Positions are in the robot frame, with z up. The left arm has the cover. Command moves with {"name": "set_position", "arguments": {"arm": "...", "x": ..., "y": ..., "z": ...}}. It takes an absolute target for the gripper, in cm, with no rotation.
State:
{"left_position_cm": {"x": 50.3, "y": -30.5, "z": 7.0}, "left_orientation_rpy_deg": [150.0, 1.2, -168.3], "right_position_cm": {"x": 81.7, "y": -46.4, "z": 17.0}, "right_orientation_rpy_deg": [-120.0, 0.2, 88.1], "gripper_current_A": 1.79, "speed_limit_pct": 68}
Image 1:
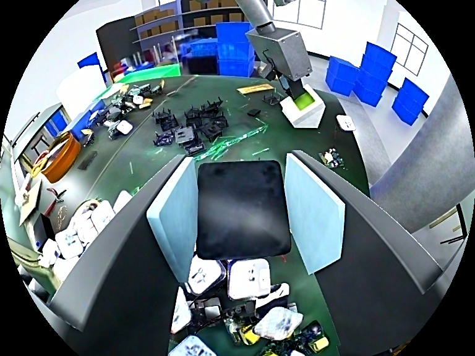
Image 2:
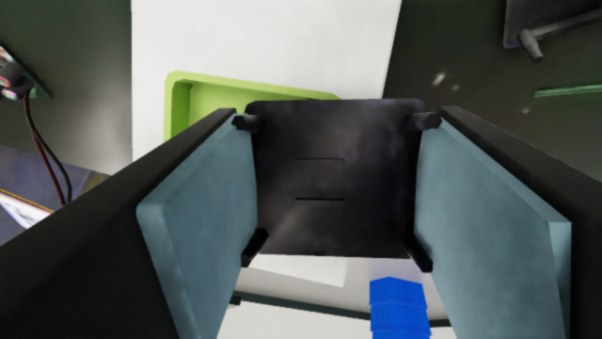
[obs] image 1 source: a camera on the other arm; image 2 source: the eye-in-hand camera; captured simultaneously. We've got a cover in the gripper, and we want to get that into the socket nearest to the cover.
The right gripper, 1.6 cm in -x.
{"name": "set_position", "arguments": {"arm": "right", "x": 80.1, "y": -46.4, "z": 17.0}}
